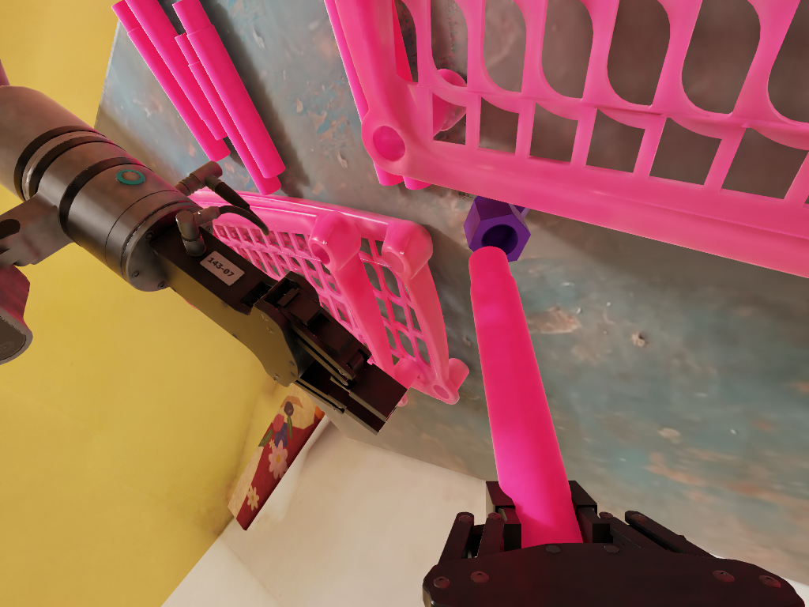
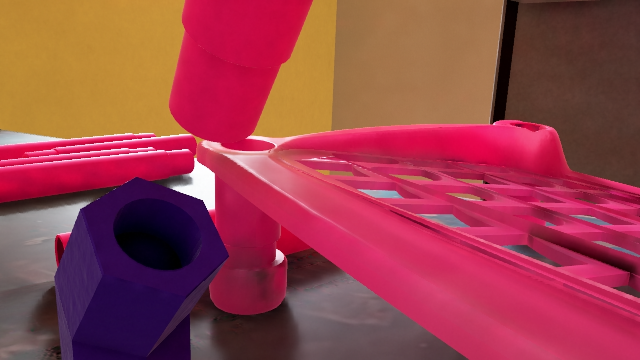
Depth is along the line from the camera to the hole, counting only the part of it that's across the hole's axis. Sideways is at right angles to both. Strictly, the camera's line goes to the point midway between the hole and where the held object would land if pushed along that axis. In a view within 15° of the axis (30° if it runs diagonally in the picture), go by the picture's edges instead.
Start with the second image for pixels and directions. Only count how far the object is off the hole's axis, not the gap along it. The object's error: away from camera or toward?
Away from the camera.
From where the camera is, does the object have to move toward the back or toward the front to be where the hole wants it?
front
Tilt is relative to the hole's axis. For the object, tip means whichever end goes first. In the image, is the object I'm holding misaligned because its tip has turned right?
Yes
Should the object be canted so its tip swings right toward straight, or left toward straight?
Left
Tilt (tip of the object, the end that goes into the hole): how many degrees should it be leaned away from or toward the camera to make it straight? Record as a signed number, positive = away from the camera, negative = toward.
-4°
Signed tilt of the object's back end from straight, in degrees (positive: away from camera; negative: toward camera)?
-4°
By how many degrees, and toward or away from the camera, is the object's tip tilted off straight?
4 degrees, away from the camera.
